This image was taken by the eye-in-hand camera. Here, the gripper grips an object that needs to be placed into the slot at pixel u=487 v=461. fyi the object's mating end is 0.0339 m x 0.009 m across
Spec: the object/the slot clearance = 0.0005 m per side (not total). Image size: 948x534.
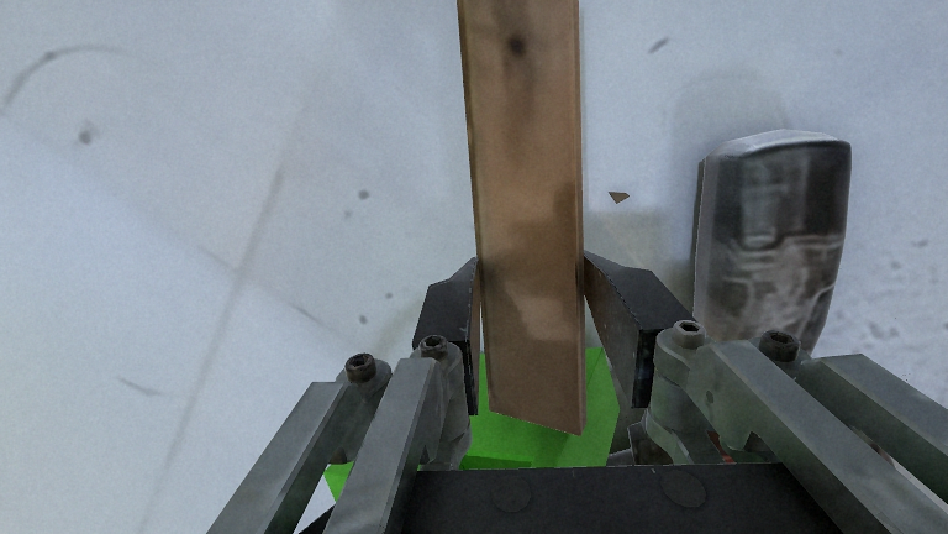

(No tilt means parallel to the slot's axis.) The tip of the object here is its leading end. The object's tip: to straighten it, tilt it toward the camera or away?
Toward, by 2.8°.
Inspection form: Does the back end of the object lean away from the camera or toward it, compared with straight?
The back end leans 2.8° toward the camera.
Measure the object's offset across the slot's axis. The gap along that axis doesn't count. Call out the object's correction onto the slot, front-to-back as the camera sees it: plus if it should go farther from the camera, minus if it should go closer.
+3.6 mm
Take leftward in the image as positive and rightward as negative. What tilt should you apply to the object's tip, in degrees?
-13.0°
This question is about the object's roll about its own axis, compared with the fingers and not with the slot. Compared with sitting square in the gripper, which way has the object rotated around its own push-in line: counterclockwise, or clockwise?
It has rotated clockwise, by 26.2 degrees.
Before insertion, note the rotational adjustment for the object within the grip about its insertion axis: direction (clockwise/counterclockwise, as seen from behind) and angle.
Counterclockwise, 26.2°
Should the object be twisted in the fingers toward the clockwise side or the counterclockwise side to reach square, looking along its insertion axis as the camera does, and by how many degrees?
the counterclockwise side, 26.2 degrees
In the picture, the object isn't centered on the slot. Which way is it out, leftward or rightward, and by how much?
Rightward, 21.8 mm
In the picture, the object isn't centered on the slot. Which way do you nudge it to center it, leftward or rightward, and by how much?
Leftward, 21.8 mm
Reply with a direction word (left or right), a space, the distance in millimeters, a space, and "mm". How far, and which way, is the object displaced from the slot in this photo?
right 21.8 mm
